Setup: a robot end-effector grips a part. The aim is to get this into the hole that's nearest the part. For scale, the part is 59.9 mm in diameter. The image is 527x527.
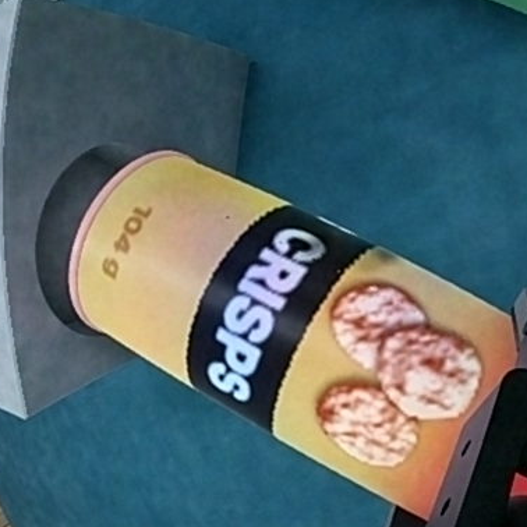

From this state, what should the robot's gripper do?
Tilt the part's tail end 17° up in the image and 5° closer to the camera, pivoting on its leading end. Then push it straight in.

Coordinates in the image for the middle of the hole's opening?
(112, 240)

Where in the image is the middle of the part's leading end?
(140, 242)

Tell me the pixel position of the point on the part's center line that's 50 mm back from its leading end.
(267, 309)

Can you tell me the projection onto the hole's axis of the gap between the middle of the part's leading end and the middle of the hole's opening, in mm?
13.4 mm

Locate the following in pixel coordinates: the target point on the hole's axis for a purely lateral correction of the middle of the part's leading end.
(140, 242)
